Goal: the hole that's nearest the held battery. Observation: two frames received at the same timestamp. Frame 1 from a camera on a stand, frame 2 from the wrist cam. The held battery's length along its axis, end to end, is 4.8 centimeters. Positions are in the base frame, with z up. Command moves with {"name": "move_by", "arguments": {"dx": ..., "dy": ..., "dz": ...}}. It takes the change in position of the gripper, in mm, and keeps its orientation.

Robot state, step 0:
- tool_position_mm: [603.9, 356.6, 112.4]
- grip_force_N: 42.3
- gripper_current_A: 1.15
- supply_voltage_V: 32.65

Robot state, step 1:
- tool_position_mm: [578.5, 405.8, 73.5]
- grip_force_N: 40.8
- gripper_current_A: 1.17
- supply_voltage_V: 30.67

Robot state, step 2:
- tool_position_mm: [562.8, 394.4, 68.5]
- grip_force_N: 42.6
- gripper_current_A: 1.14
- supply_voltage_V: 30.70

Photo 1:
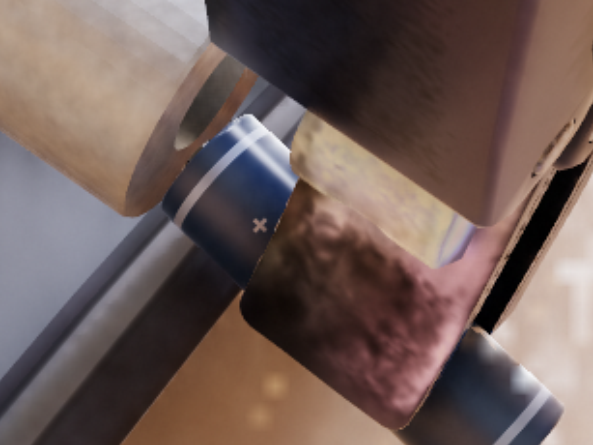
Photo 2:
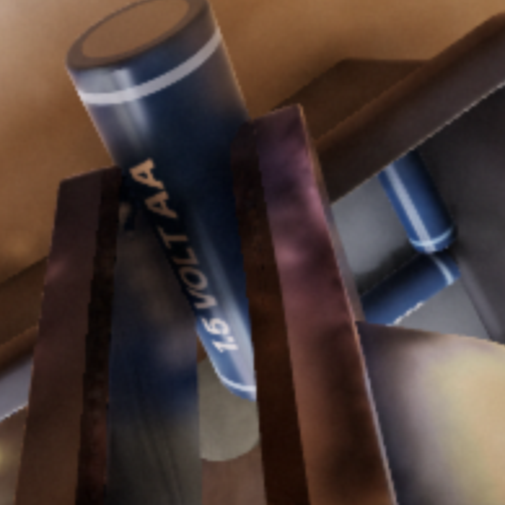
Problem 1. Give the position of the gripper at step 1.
[578.5, 405.8, 73.5]

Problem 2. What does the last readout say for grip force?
42.6 N

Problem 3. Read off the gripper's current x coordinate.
562.8
